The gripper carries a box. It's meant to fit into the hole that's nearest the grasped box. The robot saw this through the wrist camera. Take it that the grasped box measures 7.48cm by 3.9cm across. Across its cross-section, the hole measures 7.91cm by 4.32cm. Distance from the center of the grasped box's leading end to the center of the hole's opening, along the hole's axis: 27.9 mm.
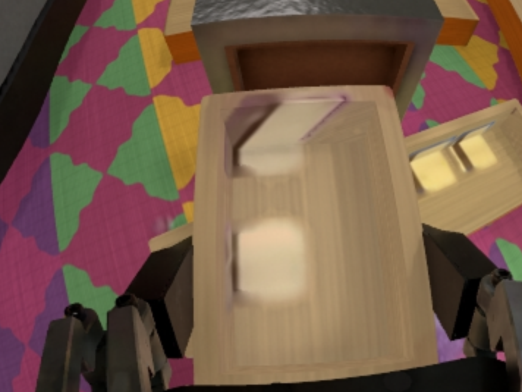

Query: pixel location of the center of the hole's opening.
(319, 74)
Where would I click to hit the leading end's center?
(297, 115)
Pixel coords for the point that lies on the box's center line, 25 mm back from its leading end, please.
(301, 166)
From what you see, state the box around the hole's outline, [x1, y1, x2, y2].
[232, 44, 407, 105]
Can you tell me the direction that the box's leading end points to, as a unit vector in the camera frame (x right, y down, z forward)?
[-0.05, -0.95, 0.32]
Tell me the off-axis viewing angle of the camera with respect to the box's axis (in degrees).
54
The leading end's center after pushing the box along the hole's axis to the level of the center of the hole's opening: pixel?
(293, 69)
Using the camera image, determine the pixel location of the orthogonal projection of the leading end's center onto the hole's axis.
(326, 120)
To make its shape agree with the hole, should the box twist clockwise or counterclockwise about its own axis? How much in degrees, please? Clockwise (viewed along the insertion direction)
0 degrees
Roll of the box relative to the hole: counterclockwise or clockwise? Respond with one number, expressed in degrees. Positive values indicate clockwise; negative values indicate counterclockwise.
0
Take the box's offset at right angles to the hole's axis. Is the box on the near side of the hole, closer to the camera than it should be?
Yes
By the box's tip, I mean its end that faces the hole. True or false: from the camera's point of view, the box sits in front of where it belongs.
True
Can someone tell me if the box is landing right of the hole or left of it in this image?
It's landing left of it.
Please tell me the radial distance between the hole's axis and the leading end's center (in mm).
13.7
